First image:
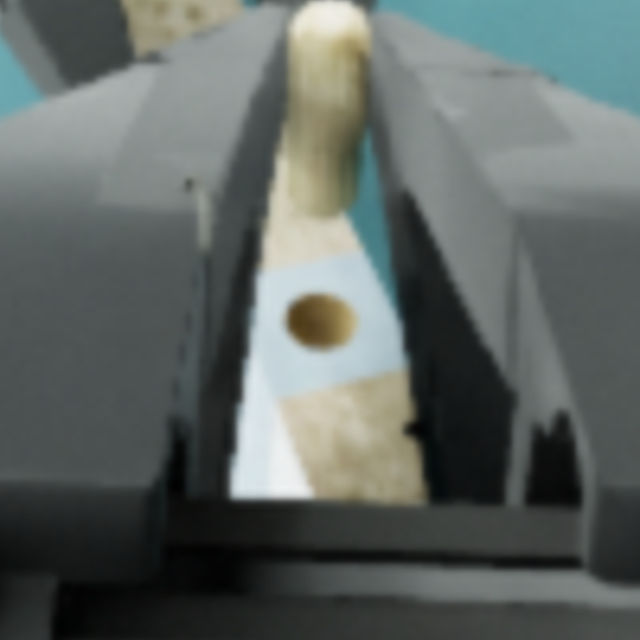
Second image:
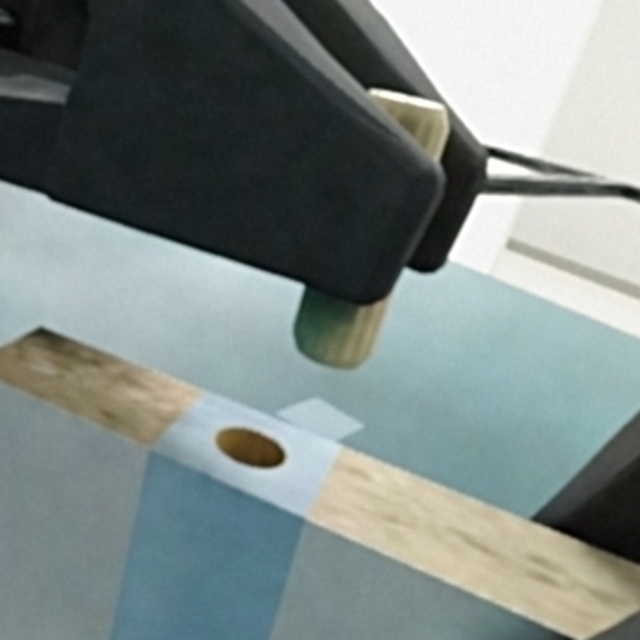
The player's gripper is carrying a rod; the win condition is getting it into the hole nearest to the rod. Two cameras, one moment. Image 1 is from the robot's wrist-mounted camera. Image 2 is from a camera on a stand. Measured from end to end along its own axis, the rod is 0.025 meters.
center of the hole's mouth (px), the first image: (320, 321)
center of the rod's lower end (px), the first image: (321, 198)
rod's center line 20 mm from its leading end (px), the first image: (329, 56)
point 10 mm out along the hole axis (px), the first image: (323, 257)
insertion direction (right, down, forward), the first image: [0.00, 0.82, 0.57]
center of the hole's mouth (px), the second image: (250, 447)
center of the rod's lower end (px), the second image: (327, 354)
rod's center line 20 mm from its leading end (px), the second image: (390, 153)
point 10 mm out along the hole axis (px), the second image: (275, 365)
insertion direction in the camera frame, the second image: [-0.21, 0.92, 0.34]
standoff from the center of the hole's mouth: 13.7 mm
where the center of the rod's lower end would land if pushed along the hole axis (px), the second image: (289, 471)
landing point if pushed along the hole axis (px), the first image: (317, 287)

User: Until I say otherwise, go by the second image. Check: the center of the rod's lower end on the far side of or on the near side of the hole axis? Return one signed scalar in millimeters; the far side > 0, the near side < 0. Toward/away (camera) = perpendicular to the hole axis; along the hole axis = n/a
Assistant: -1.9

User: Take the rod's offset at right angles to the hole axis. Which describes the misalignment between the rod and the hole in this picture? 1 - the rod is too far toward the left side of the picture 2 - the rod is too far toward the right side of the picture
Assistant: 2

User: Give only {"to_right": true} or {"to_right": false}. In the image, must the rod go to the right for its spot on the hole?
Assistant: {"to_right": false}

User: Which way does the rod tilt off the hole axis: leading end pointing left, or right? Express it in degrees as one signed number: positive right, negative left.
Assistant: 1

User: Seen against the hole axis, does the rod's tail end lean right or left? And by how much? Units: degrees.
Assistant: left, 1 degree

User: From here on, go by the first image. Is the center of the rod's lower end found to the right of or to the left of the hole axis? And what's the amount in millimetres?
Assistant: left, 0.6 mm
